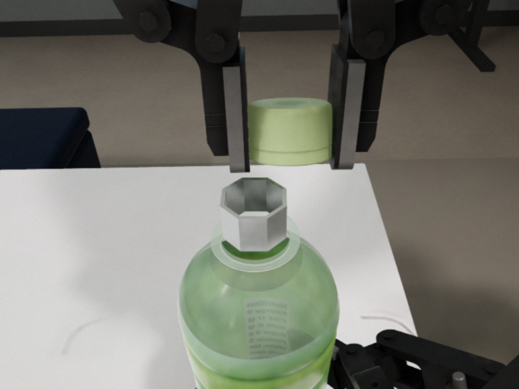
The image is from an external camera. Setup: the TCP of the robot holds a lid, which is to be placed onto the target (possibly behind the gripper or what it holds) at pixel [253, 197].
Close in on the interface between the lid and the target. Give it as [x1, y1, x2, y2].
[170, 90, 380, 300]
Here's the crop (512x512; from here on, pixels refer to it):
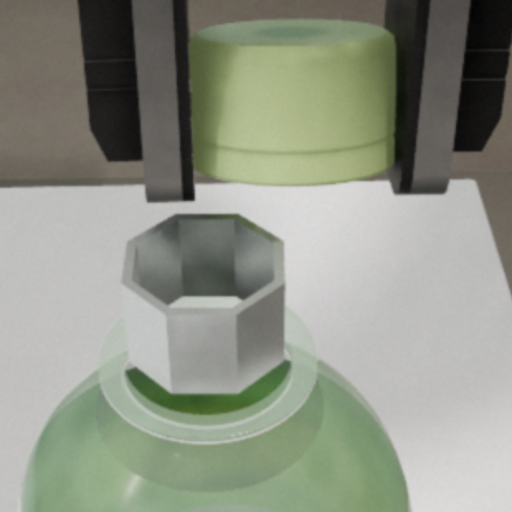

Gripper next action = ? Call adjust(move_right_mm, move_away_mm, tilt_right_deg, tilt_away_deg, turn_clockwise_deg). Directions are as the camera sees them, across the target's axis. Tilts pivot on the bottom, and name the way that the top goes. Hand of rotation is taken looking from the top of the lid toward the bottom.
adjust(-12.4, -13.2, 0, -19, 0)

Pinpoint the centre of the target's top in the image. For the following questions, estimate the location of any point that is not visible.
(204, 261)

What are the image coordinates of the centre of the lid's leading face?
(291, 158)

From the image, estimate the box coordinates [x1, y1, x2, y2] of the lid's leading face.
[190, 135, 394, 186]

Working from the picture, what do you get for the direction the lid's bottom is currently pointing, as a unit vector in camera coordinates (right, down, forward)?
[0.02, 0.94, 0.33]

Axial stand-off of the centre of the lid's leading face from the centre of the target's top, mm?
8.1 mm

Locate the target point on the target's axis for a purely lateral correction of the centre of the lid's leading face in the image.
(202, 214)

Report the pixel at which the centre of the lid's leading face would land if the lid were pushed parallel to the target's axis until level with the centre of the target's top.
(290, 204)
